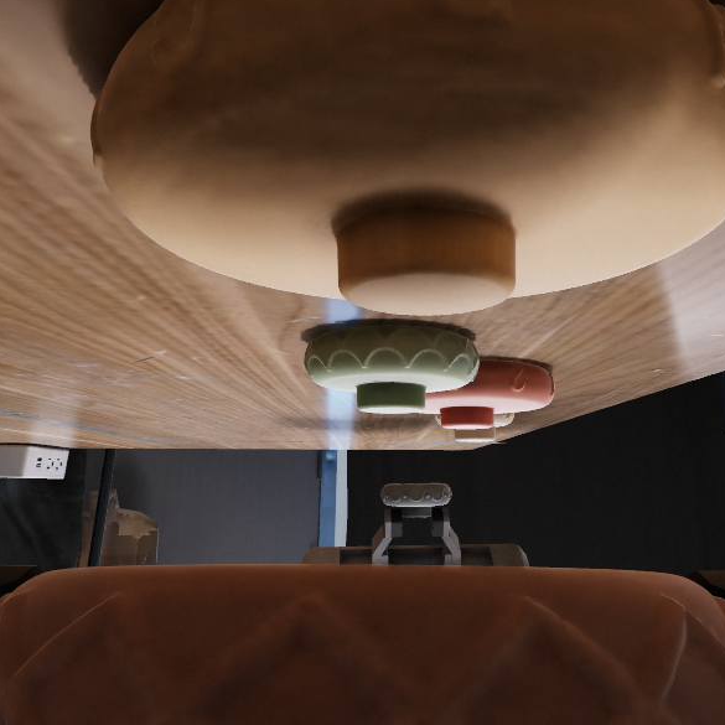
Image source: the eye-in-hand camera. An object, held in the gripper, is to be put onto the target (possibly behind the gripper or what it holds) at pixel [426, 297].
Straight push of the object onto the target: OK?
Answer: No. Tilt the object's tail end 8 deg away from the viewer, pivoting on its leading end. Shift the object 7 mm to the right and 11 mm away from the viewer. Then push it straight on.
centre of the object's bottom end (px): (368, 574)
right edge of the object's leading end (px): (680, 576)
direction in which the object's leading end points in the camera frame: [0.01, -0.89, 0.45]
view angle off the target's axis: 75 deg
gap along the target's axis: 35 mm
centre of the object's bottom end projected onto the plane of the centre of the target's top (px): (372, 274)
